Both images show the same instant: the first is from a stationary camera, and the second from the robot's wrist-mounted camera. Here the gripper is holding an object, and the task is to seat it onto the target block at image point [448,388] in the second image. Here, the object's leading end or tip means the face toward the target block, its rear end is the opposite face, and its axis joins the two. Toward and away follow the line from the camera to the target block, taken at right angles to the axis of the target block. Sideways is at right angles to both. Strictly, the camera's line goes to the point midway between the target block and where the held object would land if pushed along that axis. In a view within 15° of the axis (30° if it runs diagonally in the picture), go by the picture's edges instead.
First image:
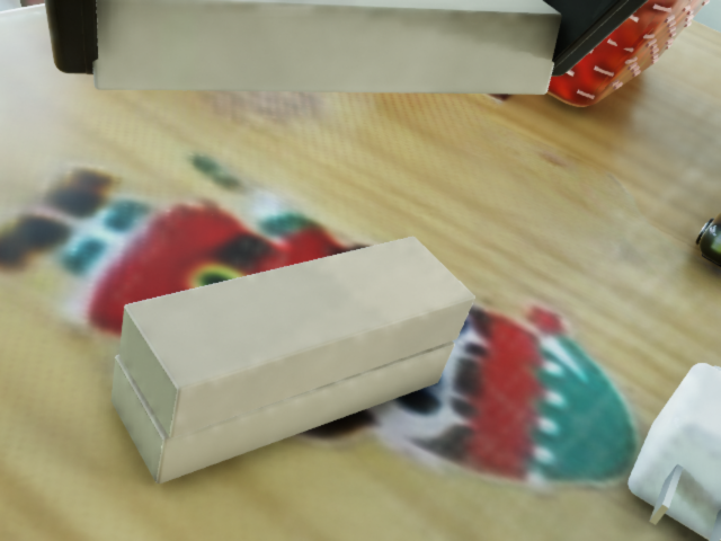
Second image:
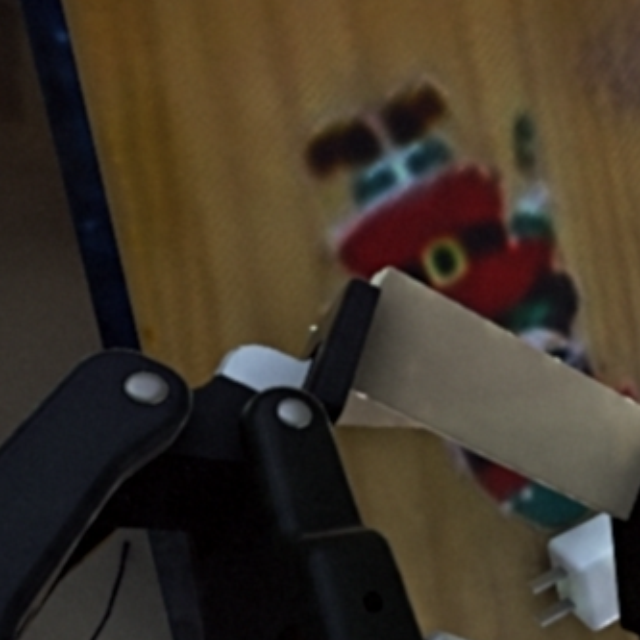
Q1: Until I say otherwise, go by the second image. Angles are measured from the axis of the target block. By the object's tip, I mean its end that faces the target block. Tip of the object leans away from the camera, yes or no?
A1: Yes
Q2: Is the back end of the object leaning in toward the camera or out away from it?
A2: toward
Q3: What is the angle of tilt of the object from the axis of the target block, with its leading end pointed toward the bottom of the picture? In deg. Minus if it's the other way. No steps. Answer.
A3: 6.5
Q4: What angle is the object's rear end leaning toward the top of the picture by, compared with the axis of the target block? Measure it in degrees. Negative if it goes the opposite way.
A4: 6.5
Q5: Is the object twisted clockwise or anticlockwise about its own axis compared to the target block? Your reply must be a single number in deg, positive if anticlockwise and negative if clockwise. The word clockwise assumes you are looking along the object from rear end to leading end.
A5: -21.7
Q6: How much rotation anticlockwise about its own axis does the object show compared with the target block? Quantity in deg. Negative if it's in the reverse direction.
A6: -21.7
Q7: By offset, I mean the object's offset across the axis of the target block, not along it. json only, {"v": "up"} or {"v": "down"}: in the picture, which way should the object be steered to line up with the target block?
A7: {"v": "down"}
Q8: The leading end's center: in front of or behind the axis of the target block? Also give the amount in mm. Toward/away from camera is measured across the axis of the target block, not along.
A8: 9.9 mm in front
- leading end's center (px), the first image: [321, 65]
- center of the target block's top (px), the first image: [315, 299]
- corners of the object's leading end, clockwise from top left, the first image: [93, 35], [492, 46], [547, 95], [94, 91]
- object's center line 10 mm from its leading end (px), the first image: [326, 7]
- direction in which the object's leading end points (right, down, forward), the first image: [-0.11, 0.83, 0.55]
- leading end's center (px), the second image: [493, 398]
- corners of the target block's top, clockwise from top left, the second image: [326, 336], [562, 358], [551, 433], [312, 425]
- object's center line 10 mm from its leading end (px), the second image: [509, 400]
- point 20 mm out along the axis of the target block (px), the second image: [472, 401]
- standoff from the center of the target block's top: 51.7 mm
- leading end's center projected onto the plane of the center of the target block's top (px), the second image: [425, 366]
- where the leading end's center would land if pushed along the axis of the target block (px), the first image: [267, 289]
